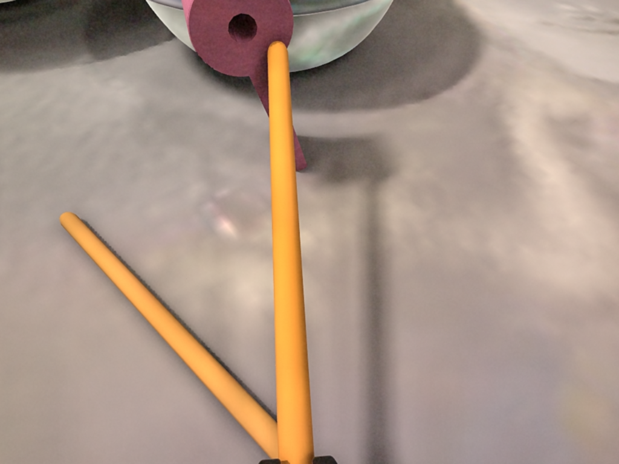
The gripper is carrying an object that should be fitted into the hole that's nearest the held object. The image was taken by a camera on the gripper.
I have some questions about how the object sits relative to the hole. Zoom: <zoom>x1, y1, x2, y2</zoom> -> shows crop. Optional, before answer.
<zoom>210, 0, 380, 170</zoom>
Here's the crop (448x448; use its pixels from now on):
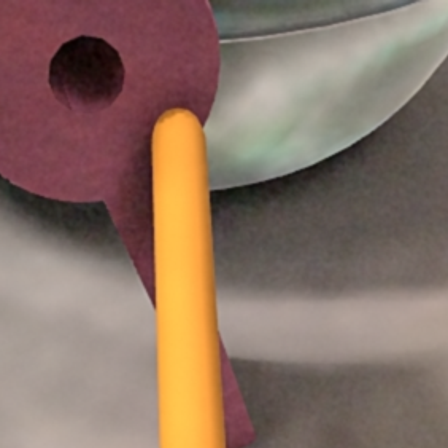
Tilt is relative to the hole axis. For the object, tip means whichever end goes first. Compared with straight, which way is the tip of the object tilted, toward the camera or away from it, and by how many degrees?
Toward the camera, 9°
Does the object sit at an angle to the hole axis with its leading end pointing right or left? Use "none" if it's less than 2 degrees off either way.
right
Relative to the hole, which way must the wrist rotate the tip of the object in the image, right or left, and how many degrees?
Left, 15 degrees
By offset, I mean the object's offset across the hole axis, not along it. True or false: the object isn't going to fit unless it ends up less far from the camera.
True
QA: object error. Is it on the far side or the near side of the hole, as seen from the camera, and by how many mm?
Far side, 9.4 mm
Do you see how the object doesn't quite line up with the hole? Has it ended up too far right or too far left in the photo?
It's ended up too far right.
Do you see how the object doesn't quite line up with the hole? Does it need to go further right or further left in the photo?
It needs to go further left.
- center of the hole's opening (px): [87, 75]
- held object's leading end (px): [178, 126]
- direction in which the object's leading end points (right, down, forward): [-0.07, -0.92, 0.40]
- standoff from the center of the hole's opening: 1.7 mm
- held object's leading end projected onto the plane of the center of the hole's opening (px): [174, 119]
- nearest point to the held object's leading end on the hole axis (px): [89, 82]
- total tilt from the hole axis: 18 degrees
